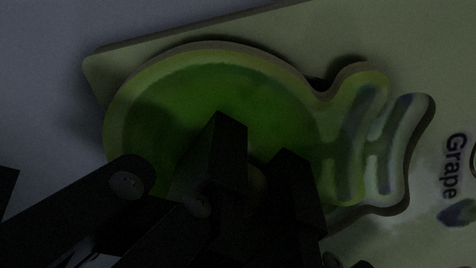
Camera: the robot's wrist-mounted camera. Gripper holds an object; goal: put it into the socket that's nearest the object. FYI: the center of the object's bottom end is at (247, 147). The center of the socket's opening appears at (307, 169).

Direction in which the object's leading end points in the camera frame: [0.02, -0.61, 0.79]
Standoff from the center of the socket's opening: 5.9 mm
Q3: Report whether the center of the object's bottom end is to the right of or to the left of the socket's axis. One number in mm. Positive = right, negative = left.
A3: -13.5
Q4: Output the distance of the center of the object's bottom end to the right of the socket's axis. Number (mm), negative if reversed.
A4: -13.5
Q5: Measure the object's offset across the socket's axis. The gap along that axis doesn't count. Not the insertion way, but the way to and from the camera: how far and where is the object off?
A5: 12.7 mm too close to the camera
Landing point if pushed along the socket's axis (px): (248, 133)
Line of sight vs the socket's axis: 38.3°
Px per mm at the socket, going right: 4.0
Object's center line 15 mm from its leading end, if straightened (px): (246, 190)
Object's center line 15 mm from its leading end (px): (248, 196)
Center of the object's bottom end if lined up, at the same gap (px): (310, 184)
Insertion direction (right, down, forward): [0.04, -0.54, 0.84]
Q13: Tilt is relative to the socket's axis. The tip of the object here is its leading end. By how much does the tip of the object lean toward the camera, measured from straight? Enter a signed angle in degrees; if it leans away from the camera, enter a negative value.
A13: 5.5°
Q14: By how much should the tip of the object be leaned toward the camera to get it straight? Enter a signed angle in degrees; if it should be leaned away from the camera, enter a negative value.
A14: -5.5°
